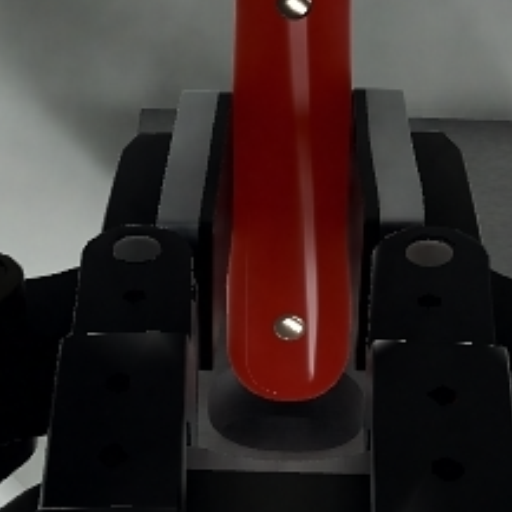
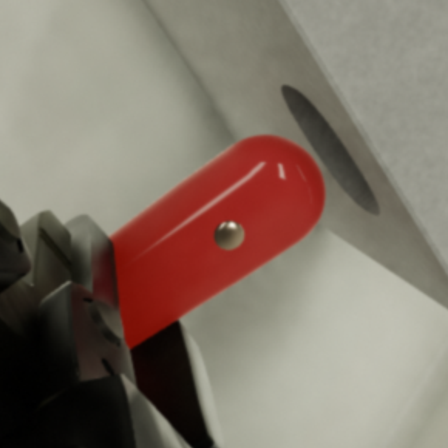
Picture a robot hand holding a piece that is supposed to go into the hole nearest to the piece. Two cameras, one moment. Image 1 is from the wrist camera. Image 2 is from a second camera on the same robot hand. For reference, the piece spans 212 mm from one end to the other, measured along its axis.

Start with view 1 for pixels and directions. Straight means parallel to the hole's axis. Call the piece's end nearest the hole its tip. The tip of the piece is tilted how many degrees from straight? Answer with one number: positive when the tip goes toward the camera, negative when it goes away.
+10°
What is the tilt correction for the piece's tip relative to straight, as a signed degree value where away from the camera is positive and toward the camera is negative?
+10°
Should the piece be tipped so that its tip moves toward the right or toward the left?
Its tip should move toward the left.
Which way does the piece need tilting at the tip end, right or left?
Left
